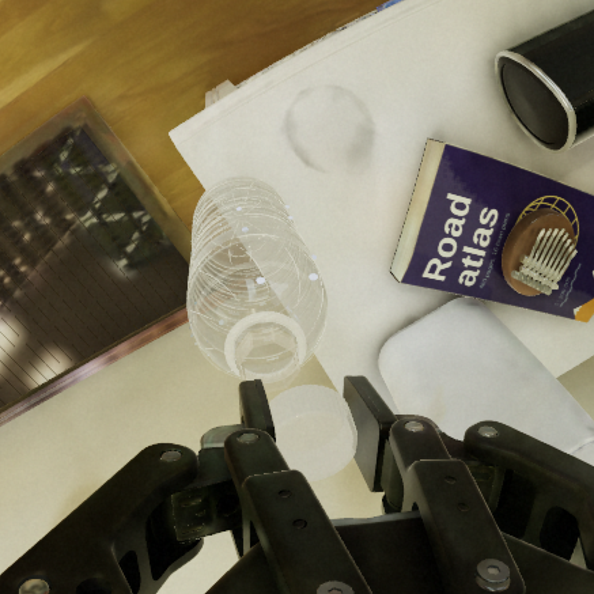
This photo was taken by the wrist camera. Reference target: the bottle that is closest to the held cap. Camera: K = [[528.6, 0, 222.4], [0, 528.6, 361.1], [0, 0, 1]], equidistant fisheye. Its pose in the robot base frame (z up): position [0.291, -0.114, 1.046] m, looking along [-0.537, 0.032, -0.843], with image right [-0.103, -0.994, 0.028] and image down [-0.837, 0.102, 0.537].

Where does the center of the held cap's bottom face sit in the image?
[305, 421]
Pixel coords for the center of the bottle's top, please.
[269, 367]
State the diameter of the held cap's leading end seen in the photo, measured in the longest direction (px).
91
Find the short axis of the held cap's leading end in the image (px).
70
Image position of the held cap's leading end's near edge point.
[298, 385]
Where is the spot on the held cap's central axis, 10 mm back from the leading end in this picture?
[310, 442]
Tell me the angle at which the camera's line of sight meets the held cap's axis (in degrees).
40
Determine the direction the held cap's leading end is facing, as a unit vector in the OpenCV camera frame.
[-0.03, -0.53, 0.85]
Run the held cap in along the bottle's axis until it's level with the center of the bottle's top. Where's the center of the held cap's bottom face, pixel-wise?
[291, 366]
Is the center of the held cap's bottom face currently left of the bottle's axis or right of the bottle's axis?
right
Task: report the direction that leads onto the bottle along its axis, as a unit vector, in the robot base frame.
[0.00, 0.00, -1.00]
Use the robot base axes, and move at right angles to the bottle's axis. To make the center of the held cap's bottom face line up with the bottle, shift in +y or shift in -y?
+y
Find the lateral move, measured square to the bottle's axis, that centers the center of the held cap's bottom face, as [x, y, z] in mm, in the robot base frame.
[0.4, 8.4, 0.0]
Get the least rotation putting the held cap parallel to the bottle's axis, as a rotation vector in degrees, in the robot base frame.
[0, 0, 0]
